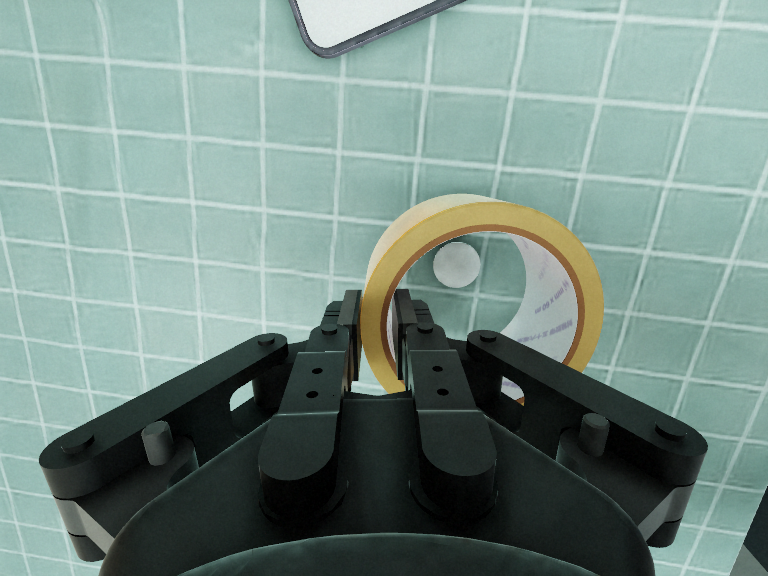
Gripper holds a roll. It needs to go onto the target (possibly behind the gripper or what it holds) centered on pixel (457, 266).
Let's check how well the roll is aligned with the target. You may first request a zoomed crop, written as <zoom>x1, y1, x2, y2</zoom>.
<zoom>330, 130, 580, 380</zoom>
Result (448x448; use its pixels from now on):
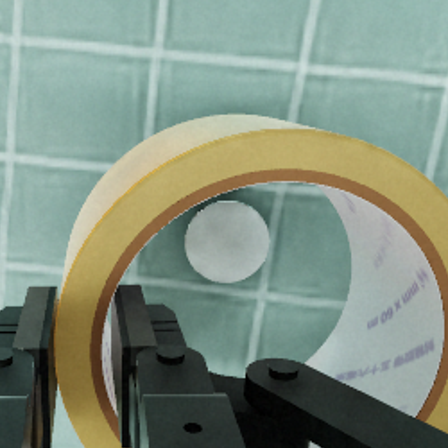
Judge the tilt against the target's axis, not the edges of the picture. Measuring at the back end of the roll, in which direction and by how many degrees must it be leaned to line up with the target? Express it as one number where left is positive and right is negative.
+6°
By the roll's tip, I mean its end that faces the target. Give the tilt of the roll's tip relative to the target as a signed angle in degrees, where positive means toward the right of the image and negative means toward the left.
-6°
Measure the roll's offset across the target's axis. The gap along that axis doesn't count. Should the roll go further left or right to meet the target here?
right
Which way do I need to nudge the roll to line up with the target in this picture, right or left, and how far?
Right, 3.6 mm
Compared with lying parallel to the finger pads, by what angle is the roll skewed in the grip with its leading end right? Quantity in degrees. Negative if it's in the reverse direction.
1
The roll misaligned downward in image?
Yes
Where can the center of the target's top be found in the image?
(227, 244)
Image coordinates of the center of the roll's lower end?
(225, 279)
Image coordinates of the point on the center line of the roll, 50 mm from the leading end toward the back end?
(267, 344)
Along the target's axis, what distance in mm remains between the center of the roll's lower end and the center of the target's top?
Can't tell exactly from nearly end-on: probably 16 to 40 mm. A look from the side would settle it.
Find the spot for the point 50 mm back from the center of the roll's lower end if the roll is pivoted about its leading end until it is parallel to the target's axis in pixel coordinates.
(245, 343)
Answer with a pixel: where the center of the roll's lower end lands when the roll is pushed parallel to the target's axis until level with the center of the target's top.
(216, 251)
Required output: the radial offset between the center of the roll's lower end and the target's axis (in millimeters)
4.5 mm
